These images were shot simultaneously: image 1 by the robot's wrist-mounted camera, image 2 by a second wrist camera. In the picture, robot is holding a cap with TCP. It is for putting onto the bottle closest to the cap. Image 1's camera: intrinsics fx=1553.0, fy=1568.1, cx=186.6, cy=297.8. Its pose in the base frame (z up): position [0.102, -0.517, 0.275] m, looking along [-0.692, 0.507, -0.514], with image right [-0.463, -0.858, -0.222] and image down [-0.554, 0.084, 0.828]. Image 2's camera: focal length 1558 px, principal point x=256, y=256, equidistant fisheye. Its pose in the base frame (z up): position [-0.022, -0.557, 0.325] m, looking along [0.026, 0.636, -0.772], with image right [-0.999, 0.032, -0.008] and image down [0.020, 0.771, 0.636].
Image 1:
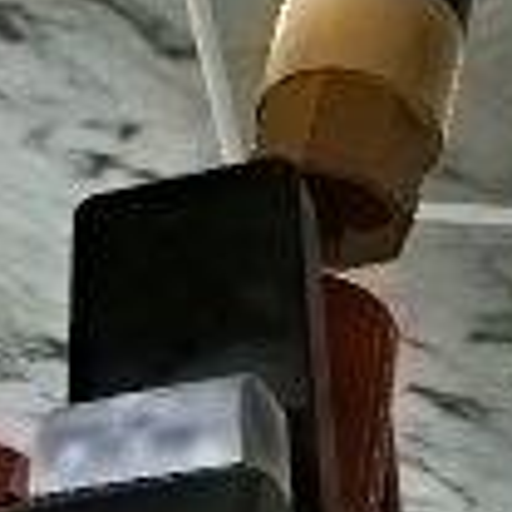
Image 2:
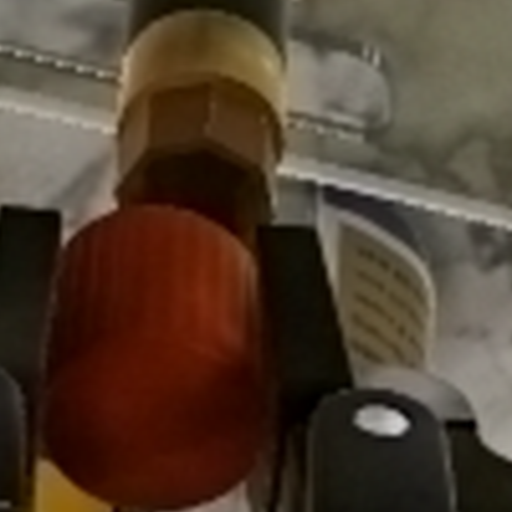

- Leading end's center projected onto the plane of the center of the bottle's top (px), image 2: x=164, y=204
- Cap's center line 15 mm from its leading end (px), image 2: x=153, y=379
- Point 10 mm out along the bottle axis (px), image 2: x=191, y=259
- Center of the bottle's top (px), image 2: x=195, y=204
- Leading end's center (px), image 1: x=279, y=334
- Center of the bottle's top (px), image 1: x=323, y=219
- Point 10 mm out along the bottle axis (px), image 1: x=306, y=300
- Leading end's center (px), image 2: x=156, y=297
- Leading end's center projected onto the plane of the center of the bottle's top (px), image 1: x=310, y=198
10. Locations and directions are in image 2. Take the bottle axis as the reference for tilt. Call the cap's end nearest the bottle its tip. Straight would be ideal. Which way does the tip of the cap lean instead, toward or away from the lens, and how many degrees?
Away from the lens, 8°
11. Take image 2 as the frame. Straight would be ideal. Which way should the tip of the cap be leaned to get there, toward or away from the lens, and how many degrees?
Toward the lens, 8°
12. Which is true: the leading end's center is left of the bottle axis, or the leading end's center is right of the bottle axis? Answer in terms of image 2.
Left
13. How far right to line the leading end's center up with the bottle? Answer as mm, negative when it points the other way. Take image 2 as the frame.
3.5
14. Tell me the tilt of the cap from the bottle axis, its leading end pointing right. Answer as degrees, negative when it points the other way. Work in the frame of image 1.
-8
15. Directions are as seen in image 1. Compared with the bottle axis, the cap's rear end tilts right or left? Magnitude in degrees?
8° right
